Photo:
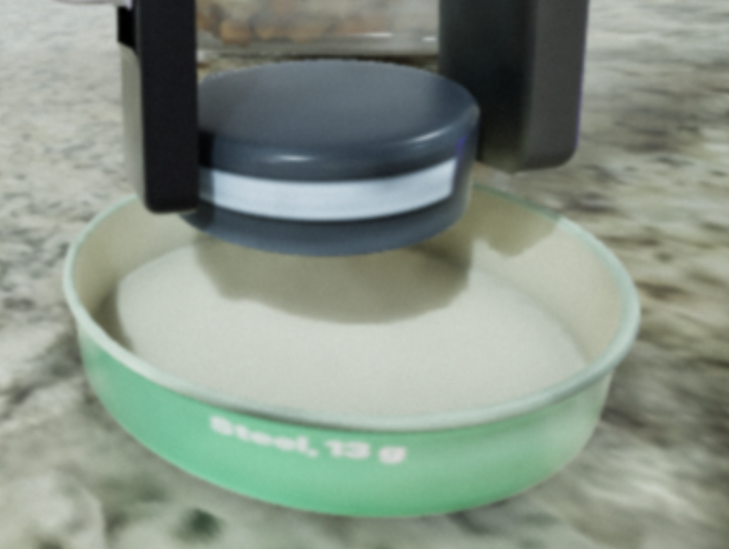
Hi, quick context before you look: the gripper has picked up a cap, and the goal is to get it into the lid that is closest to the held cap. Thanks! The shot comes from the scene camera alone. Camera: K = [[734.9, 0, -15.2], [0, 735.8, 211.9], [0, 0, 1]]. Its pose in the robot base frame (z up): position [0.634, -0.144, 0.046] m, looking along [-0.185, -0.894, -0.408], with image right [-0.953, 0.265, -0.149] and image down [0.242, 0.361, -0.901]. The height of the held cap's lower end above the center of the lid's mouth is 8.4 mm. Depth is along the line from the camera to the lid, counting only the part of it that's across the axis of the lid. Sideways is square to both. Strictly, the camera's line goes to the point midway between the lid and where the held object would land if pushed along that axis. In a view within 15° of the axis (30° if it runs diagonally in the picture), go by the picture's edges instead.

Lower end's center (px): x=306, y=190
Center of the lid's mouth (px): x=311, y=252
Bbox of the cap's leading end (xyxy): [167, 139, 467, 258]
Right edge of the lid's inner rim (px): x=612, y=266
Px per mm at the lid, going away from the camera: 3.2
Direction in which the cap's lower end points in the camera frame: [0.15, 0.89, 0.43]
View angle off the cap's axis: 64.8°
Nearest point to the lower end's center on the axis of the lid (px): x=313, y=200
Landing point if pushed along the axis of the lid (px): x=305, y=240
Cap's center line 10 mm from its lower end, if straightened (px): x=308, y=125

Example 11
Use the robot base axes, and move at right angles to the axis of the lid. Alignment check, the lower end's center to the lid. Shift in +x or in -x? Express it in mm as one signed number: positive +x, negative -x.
+1.5

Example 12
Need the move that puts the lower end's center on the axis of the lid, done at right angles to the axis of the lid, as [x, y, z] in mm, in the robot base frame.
[1.5, 3.5, 0.0]

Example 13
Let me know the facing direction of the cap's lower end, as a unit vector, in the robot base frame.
[0.00, -0.02, -1.00]

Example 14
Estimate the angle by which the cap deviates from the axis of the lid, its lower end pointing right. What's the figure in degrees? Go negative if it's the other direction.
-0.6

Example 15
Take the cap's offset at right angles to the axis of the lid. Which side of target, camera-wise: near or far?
Far.

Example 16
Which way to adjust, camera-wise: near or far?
Near.
